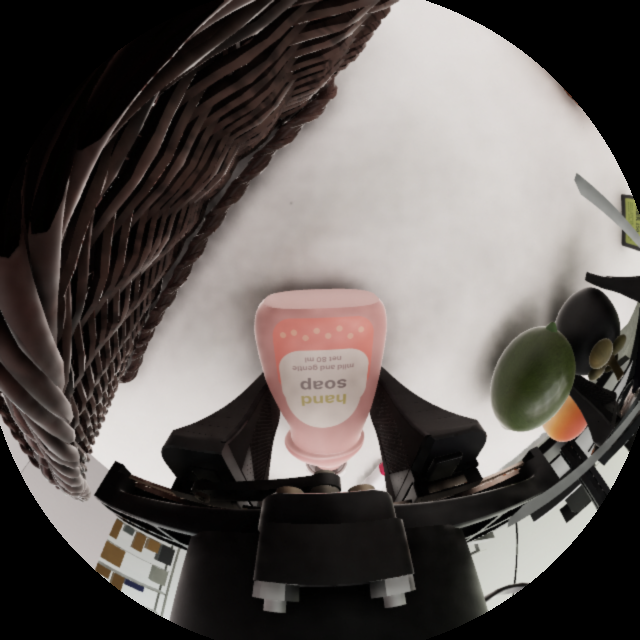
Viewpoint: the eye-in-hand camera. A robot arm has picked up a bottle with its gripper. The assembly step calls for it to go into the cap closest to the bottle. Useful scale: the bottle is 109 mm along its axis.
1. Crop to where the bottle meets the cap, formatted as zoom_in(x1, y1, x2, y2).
zoom_in(250, 370, 390, 510)
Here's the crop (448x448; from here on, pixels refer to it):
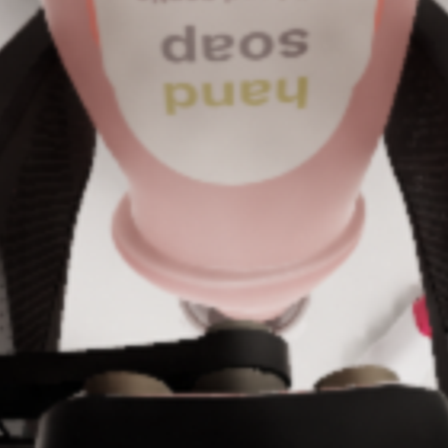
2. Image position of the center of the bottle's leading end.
x=252, y=284
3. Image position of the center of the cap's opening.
x=244, y=288
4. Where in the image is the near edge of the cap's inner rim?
x=244, y=335
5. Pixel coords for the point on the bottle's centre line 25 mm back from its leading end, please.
x=253, y=213
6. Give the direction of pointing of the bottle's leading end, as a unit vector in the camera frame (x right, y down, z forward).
[0.02, 0.92, 0.38]
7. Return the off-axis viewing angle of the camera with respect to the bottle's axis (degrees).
33
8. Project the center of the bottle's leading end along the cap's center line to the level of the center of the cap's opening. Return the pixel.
x=252, y=292
